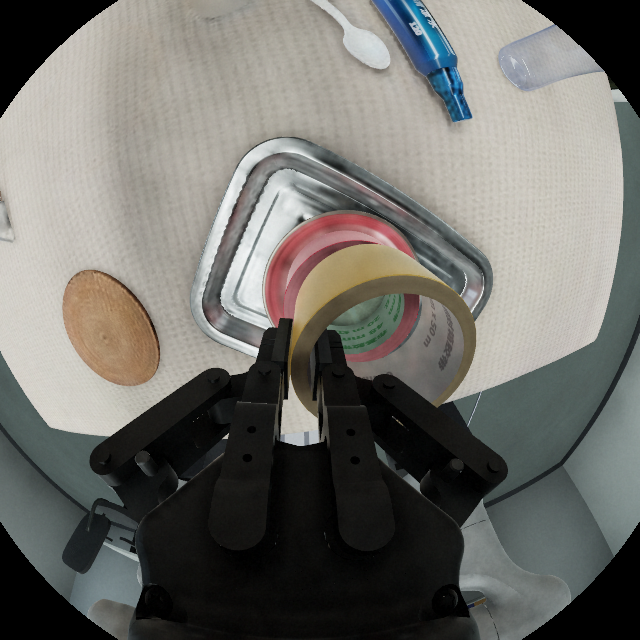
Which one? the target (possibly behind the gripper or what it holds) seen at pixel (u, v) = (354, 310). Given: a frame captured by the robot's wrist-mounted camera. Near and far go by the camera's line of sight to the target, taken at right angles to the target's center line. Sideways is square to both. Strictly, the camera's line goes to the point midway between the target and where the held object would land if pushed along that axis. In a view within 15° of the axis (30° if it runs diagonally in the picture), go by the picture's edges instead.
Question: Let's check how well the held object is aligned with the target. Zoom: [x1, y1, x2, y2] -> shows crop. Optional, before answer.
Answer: [190, 120, 470, 400]
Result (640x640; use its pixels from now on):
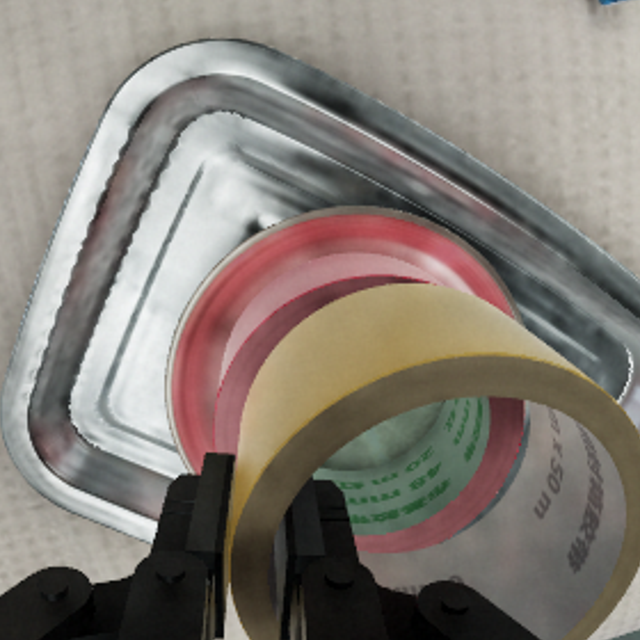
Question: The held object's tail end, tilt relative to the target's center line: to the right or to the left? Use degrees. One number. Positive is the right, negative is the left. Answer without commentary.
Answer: -1
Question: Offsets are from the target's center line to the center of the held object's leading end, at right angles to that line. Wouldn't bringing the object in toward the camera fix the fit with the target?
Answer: No
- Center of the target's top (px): (376, 436)
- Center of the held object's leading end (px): (404, 444)
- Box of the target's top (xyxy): [214, 274, 524, 565]
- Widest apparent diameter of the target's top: 318 px
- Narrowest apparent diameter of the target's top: 283 px
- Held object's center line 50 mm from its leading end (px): (450, 553)
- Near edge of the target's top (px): (305, 291)
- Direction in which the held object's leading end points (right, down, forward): [-0.04, -0.47, 0.88]
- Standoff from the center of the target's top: 20 mm
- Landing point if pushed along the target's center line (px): (389, 415)
